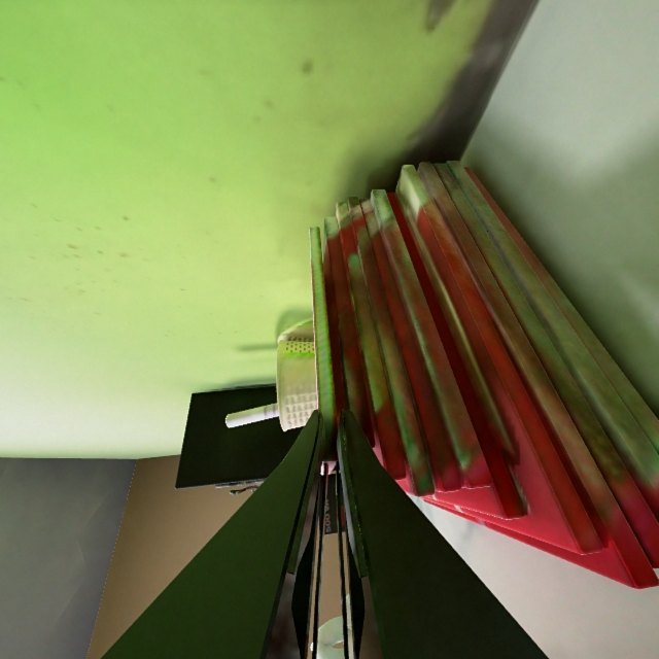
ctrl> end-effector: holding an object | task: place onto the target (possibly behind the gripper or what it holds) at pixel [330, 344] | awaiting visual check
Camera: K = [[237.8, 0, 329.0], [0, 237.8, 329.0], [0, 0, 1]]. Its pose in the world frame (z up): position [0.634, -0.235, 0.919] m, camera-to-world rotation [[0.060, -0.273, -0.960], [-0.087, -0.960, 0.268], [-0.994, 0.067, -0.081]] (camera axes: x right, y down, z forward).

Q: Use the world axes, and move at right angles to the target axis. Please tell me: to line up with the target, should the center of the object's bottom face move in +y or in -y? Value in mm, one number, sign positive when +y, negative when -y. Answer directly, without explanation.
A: 8.7
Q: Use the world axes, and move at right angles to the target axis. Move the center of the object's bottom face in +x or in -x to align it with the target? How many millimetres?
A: Can't tell exactly from this view: somewhere between 17.0 mm -x and 3.0 mm -x. I'd look again from closer, or from another side.
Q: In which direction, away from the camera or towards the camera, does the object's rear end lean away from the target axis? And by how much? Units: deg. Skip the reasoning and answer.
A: Away, 1 degree
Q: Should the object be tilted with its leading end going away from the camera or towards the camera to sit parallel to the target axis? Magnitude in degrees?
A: Away, 1 degree
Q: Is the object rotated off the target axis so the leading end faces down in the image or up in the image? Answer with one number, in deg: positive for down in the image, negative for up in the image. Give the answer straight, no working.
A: 1
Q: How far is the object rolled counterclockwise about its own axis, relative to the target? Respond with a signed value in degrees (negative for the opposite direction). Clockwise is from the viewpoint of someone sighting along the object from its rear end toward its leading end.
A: 6
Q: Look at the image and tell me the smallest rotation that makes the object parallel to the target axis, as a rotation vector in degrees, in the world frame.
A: [1, 0, 0]
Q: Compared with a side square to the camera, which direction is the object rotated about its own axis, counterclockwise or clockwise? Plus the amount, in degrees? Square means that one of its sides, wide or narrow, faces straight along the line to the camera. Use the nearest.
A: Counterclockwise, 28 degrees
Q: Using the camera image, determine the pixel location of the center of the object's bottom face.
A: (325, 354)
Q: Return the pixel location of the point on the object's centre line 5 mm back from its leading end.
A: (318, 354)
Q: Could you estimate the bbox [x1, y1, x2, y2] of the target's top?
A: [322, 215, 354, 453]
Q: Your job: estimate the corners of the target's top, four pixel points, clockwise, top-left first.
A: (323, 215), (354, 450), (336, 453), (322, 304)
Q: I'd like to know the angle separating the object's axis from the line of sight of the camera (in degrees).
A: 87 degrees
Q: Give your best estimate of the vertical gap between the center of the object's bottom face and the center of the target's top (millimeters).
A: 5.2 mm
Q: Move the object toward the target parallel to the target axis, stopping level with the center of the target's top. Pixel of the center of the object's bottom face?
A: (332, 353)
